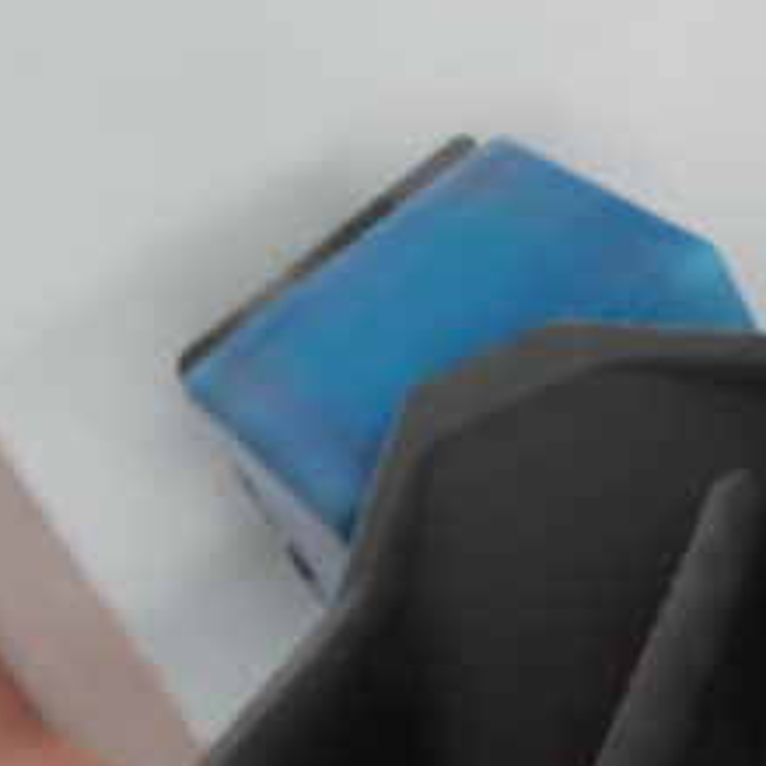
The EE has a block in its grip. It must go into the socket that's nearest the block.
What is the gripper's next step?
Tilt the block's rear end 13° up in the image and 4° away from the camera, pivoting on its leading end. Turn it 5° clockwise, as seen from its rear end. Shift the block 0.6 mm down in the image and 2.7 mm away from the camera. Then guide it straight in.
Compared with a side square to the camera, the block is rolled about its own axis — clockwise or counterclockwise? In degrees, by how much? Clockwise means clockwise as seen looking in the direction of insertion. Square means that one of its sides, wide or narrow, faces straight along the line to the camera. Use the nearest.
clockwise, 17°
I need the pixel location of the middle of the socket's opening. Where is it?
(416, 404)
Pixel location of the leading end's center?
(432, 399)
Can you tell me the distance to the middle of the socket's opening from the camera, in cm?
19.1 cm
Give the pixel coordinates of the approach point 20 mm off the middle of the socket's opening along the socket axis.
(566, 438)
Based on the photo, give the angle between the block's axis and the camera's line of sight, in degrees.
33°
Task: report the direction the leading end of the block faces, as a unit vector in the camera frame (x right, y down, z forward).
[-0.47, -0.37, 0.80]
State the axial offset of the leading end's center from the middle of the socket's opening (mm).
5.9 mm
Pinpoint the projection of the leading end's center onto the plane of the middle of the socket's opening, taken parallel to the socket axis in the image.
(391, 390)
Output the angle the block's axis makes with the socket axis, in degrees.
14°
